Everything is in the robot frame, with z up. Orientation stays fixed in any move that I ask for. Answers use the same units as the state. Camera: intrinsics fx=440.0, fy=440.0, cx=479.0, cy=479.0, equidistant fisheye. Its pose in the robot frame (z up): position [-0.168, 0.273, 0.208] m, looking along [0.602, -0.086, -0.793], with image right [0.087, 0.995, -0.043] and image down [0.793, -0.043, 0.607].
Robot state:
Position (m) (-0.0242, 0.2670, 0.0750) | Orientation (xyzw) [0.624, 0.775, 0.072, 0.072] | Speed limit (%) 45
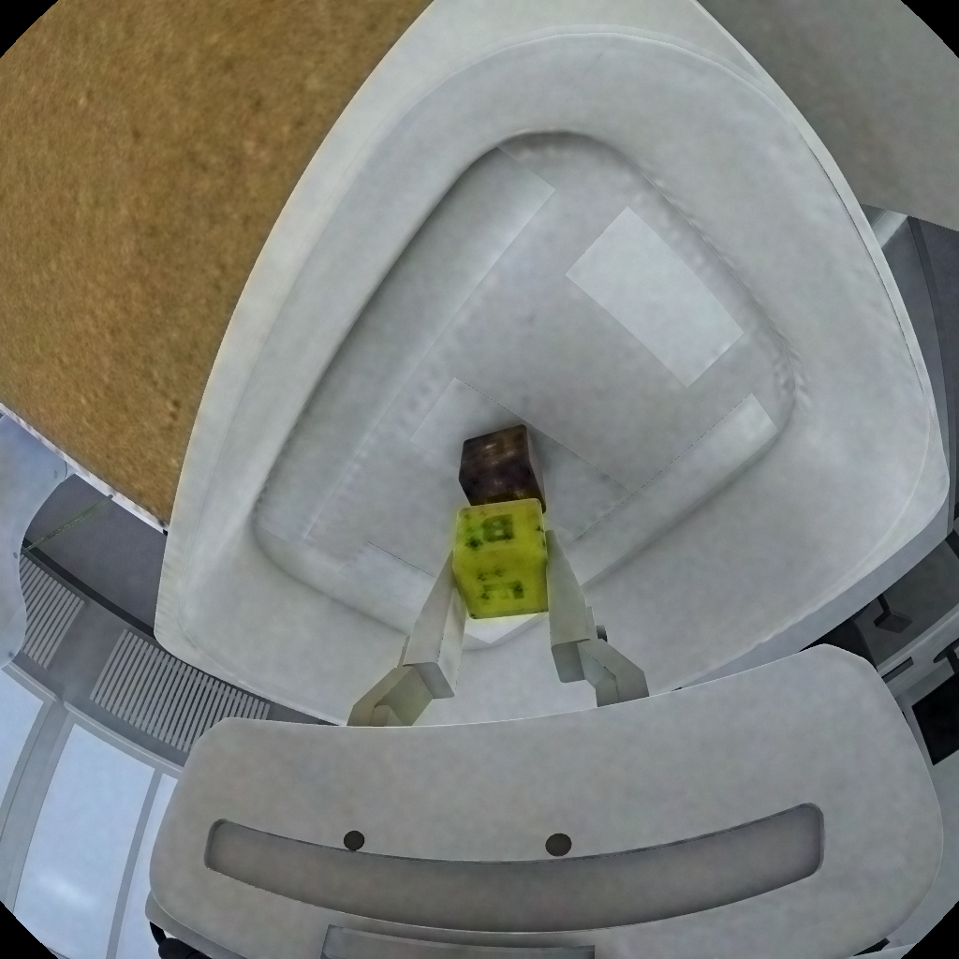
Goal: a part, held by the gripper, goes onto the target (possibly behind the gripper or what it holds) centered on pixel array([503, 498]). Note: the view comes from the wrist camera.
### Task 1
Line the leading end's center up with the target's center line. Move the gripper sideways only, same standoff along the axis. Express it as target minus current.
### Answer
(-0.0002, -0.0002, 0.0000)
